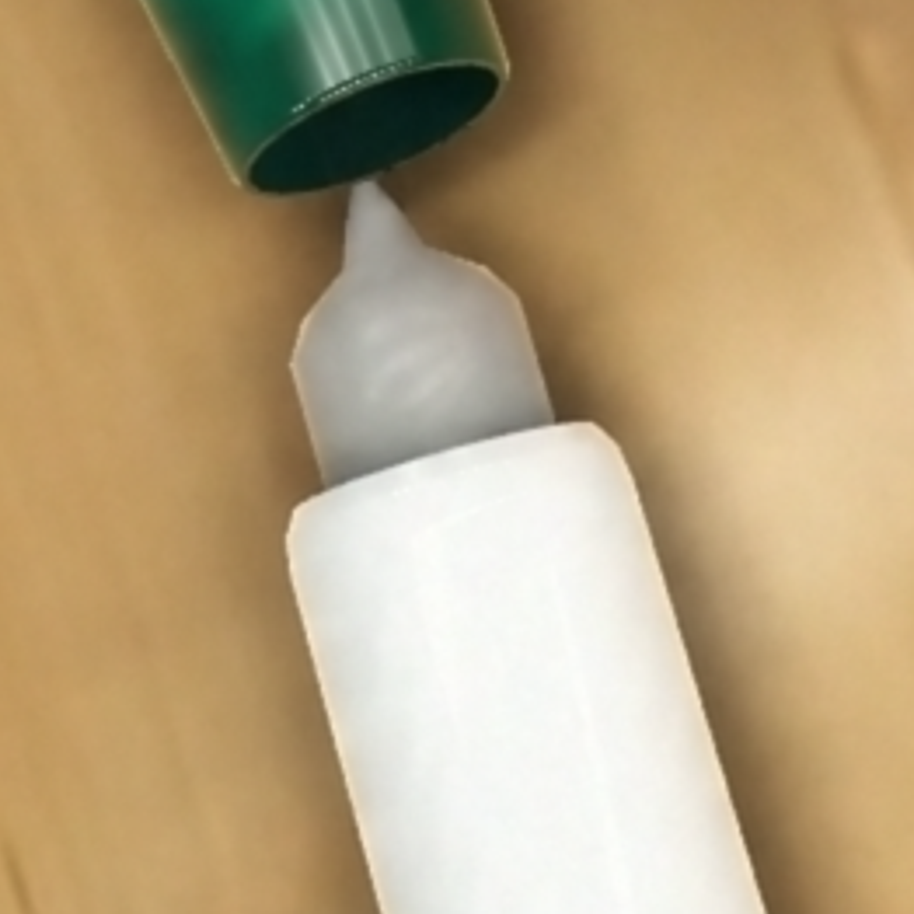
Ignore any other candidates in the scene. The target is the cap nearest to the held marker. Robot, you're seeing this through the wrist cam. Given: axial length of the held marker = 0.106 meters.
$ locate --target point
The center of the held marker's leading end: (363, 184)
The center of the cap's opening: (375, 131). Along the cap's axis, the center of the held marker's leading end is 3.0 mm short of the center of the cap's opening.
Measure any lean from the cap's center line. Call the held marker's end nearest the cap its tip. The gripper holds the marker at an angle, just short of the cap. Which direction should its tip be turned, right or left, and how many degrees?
Left, 6 degrees
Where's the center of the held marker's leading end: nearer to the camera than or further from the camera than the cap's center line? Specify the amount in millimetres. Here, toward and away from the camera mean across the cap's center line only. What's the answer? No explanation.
2 mm nearer
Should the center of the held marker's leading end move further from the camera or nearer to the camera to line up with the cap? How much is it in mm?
2 mm further
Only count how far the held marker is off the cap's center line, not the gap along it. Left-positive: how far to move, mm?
-2 mm
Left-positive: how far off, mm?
2 mm
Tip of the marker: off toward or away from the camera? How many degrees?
Toward, 2°
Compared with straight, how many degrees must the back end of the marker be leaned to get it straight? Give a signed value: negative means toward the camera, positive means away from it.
-2°
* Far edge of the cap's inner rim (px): (389, 167)
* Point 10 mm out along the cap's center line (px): (448, 306)
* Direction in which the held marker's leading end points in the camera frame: [-0.28, -0.95, 0.14]
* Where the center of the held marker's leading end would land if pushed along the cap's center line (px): (341, 131)
